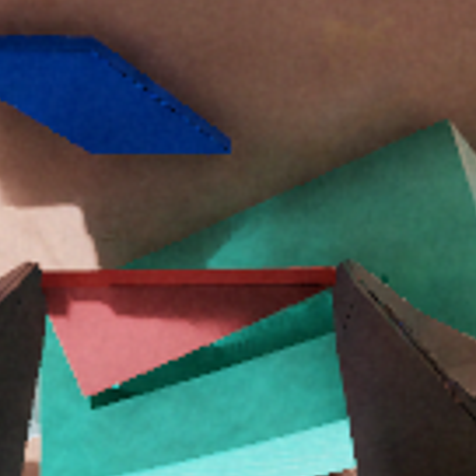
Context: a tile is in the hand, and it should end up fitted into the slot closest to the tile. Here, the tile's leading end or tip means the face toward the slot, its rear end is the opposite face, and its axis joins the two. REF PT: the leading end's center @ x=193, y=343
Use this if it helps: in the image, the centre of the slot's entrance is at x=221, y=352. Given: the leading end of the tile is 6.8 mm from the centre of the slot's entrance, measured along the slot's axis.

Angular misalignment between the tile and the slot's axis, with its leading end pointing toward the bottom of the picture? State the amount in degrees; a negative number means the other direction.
+1

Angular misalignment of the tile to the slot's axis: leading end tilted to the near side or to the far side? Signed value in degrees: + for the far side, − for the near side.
-10

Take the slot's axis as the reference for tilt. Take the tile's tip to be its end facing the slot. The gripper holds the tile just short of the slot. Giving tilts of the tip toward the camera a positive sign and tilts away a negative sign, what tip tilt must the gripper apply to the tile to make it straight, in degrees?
-10°

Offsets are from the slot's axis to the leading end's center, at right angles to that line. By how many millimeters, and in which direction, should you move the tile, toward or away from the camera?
3 mm toward the camera

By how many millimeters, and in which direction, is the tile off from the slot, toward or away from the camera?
3 mm away from the camera
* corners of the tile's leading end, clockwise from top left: x=88, y=383, x=334, y=268, x=336, y=285, x=87, y=397
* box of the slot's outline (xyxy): [89, 273, 394, 410]
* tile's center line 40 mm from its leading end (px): x=49, y=283
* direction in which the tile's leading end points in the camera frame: [0.70, 0.41, 0.58]
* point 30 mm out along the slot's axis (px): x=135, y=319
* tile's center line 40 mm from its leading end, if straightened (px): x=66, y=293
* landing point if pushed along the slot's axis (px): x=210, y=350
